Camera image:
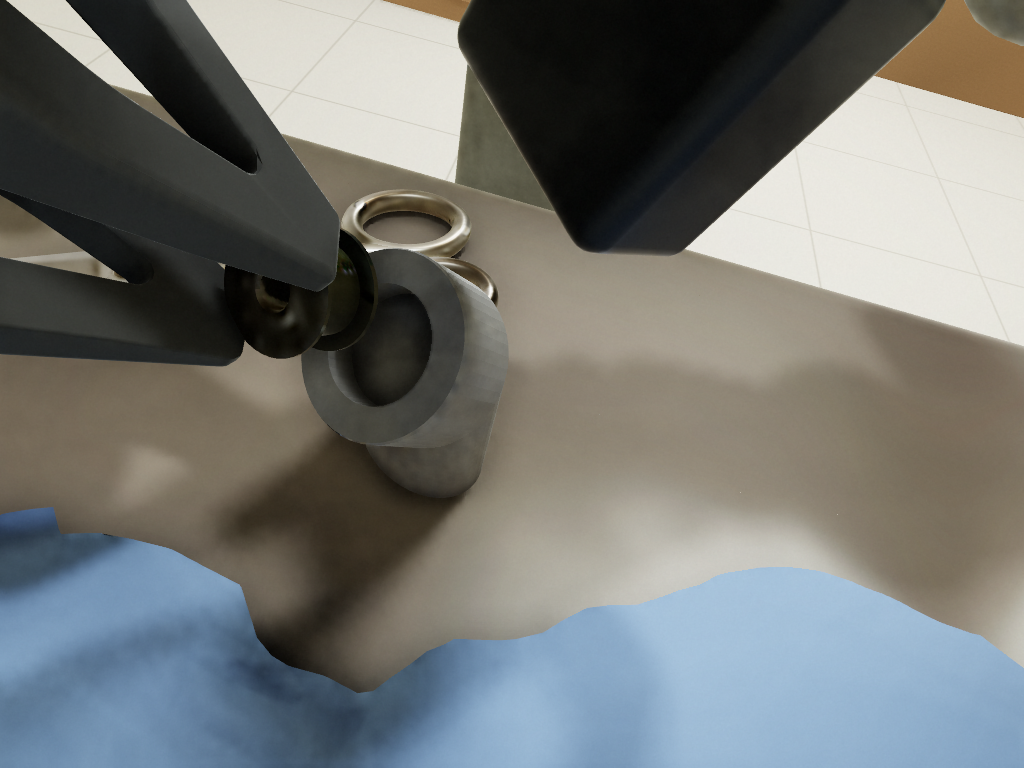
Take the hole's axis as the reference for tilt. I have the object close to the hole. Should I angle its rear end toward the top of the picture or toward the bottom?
Top

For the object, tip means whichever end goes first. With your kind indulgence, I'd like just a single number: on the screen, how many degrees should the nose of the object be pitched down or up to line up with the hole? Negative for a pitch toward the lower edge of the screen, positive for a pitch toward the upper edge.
-16°

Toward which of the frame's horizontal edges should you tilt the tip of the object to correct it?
Toward the bottom edge

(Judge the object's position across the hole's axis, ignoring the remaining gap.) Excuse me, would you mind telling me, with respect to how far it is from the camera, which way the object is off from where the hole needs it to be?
Too far from the camera

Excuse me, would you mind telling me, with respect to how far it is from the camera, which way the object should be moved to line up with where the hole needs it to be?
Nearer the camera

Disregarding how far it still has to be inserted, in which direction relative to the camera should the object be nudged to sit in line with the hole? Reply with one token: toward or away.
toward

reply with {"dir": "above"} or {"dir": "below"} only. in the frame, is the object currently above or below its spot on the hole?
{"dir": "above"}

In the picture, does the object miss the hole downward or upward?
It misses upward in the picture.

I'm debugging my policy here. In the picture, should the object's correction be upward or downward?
Downward
